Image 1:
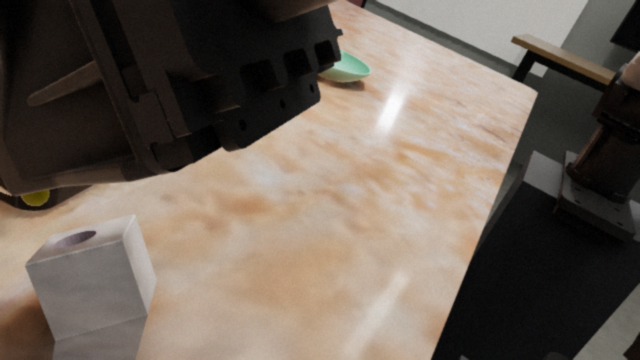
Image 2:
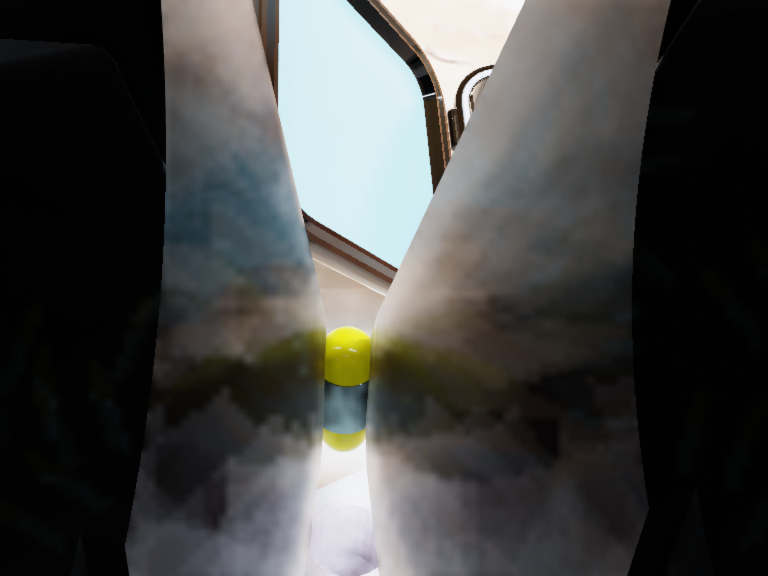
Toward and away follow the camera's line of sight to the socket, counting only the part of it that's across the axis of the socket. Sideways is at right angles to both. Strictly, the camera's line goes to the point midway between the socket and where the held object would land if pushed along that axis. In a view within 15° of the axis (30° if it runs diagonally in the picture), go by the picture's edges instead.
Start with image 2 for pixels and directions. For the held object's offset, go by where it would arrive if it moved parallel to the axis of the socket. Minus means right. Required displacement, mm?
-2.3 mm

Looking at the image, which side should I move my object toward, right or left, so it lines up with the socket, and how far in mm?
Right, 2.3 mm

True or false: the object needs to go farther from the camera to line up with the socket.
False
